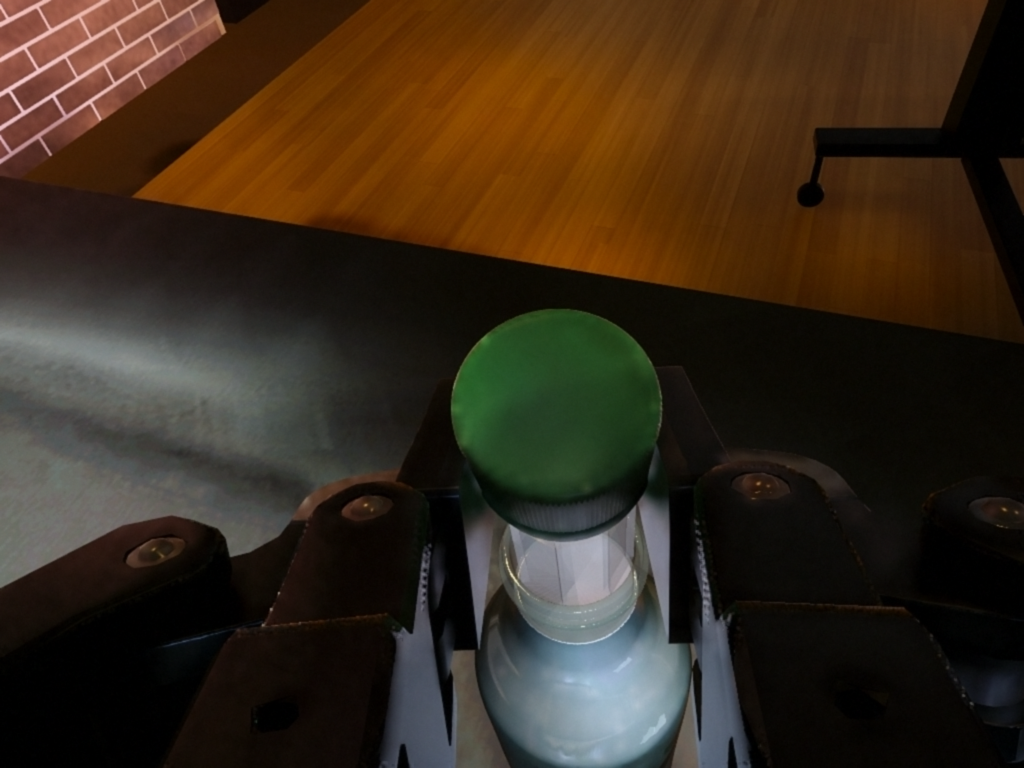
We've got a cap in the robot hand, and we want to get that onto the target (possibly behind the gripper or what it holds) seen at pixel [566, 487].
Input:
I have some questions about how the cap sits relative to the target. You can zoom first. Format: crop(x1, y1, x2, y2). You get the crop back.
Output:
crop(320, 280, 730, 690)
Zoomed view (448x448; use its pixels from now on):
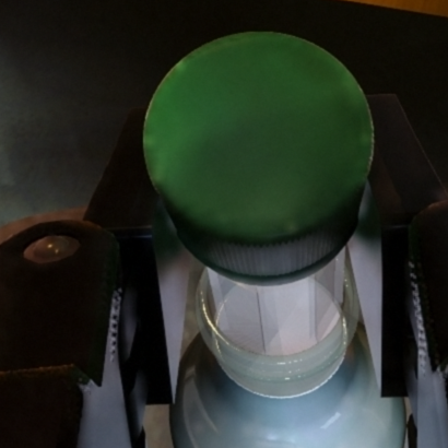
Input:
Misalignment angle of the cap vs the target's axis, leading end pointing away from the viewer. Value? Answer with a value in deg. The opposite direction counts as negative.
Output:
17
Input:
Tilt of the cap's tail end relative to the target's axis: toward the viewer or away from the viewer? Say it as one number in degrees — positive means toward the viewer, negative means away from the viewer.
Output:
17
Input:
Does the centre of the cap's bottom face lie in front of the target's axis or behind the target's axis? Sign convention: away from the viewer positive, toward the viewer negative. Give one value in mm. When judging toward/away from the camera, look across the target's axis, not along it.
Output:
1.7
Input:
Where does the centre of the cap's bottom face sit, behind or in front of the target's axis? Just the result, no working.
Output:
Behind
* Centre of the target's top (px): (268, 227)
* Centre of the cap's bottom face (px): (265, 193)
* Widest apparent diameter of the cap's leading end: 187 px
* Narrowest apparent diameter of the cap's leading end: 178 px
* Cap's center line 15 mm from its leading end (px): (259, 153)
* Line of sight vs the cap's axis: 18°
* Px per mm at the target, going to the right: 7.3
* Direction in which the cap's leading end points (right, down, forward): [0.10, 0.40, 0.91]
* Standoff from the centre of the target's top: 5.6 mm
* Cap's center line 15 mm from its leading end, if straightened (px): (258, 120)
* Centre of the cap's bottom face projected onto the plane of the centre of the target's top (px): (266, 216)
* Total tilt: 17°
